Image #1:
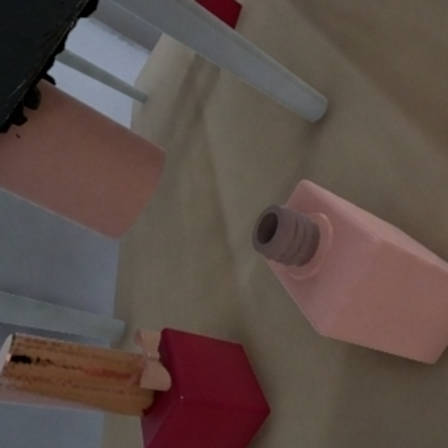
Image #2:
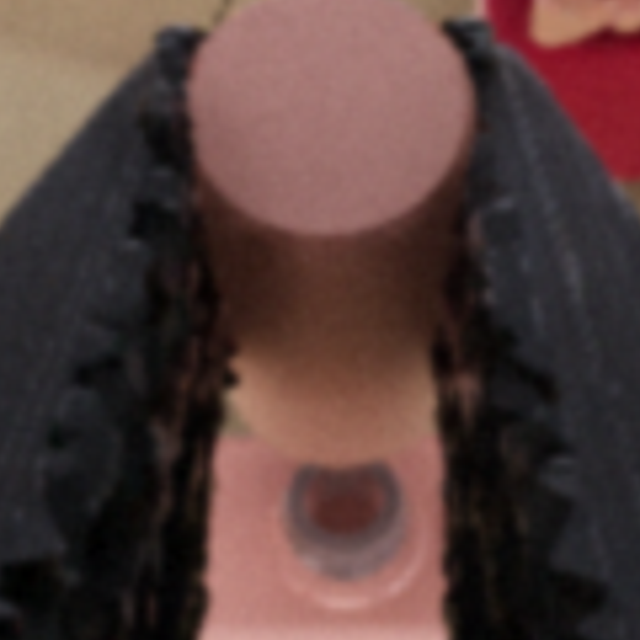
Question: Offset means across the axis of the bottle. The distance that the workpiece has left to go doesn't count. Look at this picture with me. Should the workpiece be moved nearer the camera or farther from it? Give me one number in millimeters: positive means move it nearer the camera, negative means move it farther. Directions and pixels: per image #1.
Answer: +1.4 mm
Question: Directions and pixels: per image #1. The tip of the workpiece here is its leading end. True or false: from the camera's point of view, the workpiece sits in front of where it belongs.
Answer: False
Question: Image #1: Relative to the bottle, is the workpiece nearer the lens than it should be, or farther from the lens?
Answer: Farther
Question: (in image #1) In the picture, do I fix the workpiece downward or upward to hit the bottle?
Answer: Fix it upward in the picture.
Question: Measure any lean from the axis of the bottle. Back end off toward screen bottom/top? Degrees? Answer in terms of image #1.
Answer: Toward screen top, 6°
